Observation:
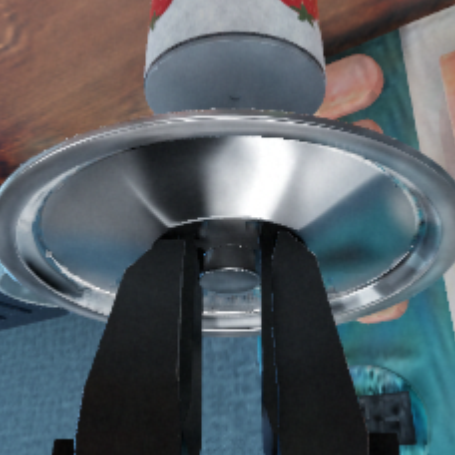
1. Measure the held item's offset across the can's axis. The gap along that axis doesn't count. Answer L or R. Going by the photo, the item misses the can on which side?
L
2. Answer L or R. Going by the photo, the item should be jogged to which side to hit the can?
R
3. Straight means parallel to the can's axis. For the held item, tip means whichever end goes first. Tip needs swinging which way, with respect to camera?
Toward the camera.
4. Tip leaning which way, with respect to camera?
Away from the camera.
